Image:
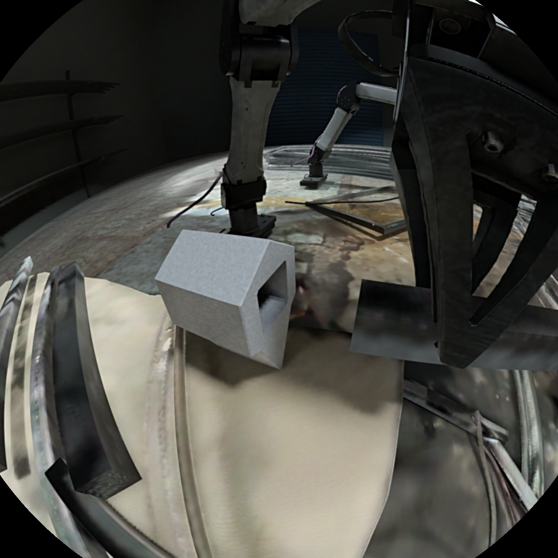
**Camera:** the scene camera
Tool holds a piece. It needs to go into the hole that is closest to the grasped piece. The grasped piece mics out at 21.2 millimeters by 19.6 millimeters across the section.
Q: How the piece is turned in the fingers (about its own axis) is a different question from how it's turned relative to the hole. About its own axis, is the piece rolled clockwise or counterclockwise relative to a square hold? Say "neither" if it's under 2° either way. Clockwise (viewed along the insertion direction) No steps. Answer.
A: Counterclockwise
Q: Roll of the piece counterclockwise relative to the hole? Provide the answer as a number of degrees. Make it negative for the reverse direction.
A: -1
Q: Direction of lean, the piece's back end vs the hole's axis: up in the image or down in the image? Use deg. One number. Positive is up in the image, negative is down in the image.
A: +4
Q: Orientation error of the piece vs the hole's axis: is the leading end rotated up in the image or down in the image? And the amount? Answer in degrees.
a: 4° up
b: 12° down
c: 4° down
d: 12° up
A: c
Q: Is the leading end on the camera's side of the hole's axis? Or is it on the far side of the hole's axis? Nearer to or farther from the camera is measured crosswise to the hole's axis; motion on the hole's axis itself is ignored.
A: Far side
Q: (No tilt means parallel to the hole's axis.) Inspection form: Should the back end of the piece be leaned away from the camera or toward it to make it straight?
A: The back end should be leaned 2° toward the camera.
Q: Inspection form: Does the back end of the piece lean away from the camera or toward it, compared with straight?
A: The back end leans 2° away from the camera.
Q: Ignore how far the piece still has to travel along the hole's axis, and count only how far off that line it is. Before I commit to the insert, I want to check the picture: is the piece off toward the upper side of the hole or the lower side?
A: It's off toward the upper side in the picture.
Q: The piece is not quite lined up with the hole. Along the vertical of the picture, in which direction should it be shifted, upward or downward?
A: Downward
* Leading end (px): (356, 314)
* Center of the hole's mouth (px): (274, 297)
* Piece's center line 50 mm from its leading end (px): (475, 331)
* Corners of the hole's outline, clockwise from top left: (286, 258), (288, 301), (263, 337), (256, 292)
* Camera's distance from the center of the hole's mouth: 8.9 cm
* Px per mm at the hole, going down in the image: 2.6
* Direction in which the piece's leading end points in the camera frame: [-0.93, -0.14, 0.35]
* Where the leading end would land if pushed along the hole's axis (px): (281, 296)
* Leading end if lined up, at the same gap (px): (354, 316)
